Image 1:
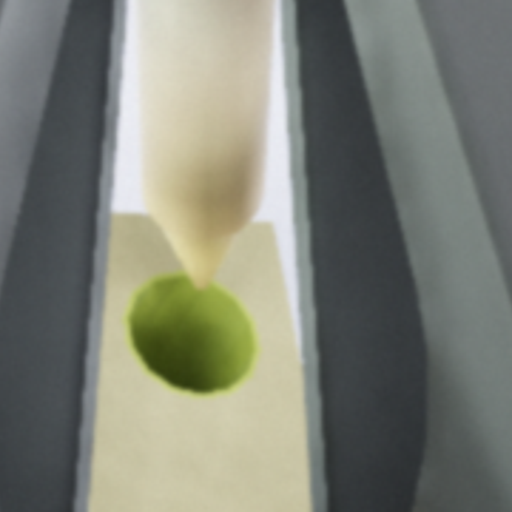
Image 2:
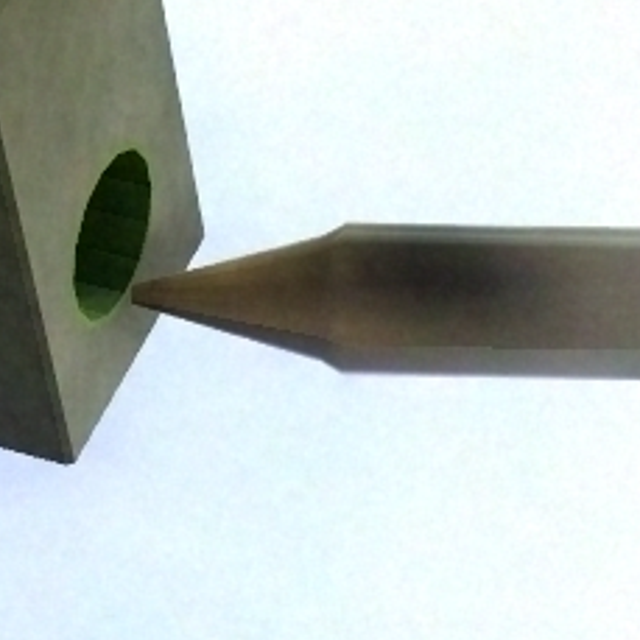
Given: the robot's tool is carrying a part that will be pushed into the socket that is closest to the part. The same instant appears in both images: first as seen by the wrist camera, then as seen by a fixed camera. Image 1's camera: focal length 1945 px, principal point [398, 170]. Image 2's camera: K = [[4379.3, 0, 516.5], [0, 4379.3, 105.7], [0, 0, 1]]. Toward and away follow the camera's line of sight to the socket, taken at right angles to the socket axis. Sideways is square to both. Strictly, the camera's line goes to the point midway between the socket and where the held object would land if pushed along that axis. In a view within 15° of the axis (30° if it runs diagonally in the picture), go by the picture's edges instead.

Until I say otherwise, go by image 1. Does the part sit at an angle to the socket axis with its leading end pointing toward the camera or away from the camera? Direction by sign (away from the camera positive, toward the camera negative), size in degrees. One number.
+10
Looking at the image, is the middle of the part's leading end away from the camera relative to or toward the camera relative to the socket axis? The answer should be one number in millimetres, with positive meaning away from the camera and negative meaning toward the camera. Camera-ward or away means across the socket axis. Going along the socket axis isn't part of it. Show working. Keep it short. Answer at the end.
Image 1: leading end at [201, 283], socket at [192, 334]
Image 2: leading end at [131, 294], socket at [112, 234]
Let g be the gap along the axis, d the offset away from image 1's camera, and s the offset to the right in image 1
s ≈ -1.8 mm
In image 1 it looks 3.8 mm out along the axis: 0.59 g + 0.81 d + 0.01 s = 3.8
In image 2 it looks 2.1 mm out along the axis: 0.93 g + 0.08 d - 0.37 s = 2.1
Solving: g = 1.2 mm, d = 3.8 mm
So: +3.8
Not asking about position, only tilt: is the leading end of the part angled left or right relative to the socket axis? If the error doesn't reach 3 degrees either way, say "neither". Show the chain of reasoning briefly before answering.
Leading end at [201, 283]
30 mm back along its center line: [204, 50]
If it were straight, that would be at [350, 73]
The difference has a component of 131.2 px left
At about 14.13 px/mm, that's 131.2 / 14.13 = 9.3 mm
Its rear end leans asin(9.3 / 30) = 18° that way, so its leading end points right
So: Right
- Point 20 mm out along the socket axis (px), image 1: [287, 204]
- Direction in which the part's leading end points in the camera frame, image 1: [-0.09, 0.59, 0.80]
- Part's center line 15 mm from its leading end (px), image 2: [371, 298]
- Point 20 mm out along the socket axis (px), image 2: [410, 308]
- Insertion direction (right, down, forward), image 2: [-0.93, -0.22, 0.30]
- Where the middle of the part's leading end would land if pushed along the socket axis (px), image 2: [115, 290]
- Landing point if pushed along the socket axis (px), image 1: [196, 290]
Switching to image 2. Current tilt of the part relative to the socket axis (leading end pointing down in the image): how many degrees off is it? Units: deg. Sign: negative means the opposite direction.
+13
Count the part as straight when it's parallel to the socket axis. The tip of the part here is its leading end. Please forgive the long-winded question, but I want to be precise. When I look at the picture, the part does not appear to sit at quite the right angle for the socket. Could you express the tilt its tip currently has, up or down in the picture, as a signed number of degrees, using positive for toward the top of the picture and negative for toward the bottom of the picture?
-13°
